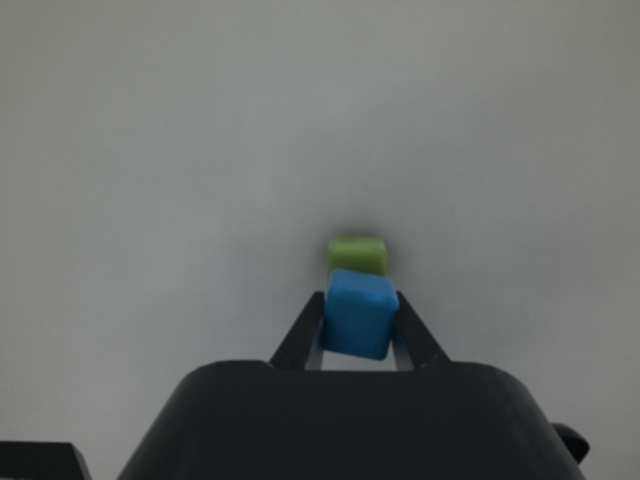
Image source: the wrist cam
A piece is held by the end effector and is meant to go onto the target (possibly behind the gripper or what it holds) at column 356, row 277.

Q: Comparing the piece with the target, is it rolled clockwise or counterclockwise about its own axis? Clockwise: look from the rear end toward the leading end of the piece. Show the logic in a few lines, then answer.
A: Across its leading end, its midline runs from x=327, y=294 to x=386, y=304
Matched to the target, that would run from x=327, y=298 to x=387, y=300
So it's rolled about 9° clockwise
Answer: Clockwise

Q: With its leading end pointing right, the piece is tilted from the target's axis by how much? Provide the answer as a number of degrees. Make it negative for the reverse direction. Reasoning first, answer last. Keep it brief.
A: Leading end at x=356, y=299
20 mm back along its center line: x=357, y=319
If it were straight, that would be at x=357, y=319
The difference has a component of 0.4 px left
At about 2.63 px/mm, that's 0.4 / 2.63 = 0.2 mm
Its rear end leans asin(0.2 / 20) = 1° that way, so its leading end points right
Answer: 1

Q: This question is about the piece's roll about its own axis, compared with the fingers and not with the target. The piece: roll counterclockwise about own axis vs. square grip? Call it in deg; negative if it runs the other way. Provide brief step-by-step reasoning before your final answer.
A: Across its leading end, its midline runs from x=327, y=294 to x=386, y=304
Square in the fingers, that would run from x=327, y=299 to x=387, y=299
So it's rolled about 12° clockwise
Answer: -12

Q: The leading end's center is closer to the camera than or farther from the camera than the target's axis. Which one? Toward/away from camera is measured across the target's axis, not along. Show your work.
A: Leading end at x=356, y=299, target at x=356, y=277
Gap along the axis ≈ 10.6 mm
Pushed straight on, it lands at x=356, y=290
Its miss has a component of 13.3 px farther from the camera
Scale that way ≈ 2.07 px/mm
Offset = 13.3 / 2.07 = 6.4 mm
Answer: Farther

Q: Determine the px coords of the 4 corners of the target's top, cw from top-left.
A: x=328, y=250, x=386, y=251, x=383, y=303, x=328, y=301

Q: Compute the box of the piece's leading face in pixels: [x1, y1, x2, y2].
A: [322, 266, 392, 331]

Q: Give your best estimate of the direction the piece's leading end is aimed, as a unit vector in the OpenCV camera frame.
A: [0.08, -0.24, 0.97]

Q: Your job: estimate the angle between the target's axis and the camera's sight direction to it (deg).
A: 19 deg

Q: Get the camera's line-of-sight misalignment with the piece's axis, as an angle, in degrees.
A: 23 deg

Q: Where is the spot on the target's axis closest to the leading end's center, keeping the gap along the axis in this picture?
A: x=356, y=285

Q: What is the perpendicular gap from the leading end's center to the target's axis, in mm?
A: 6.4 mm
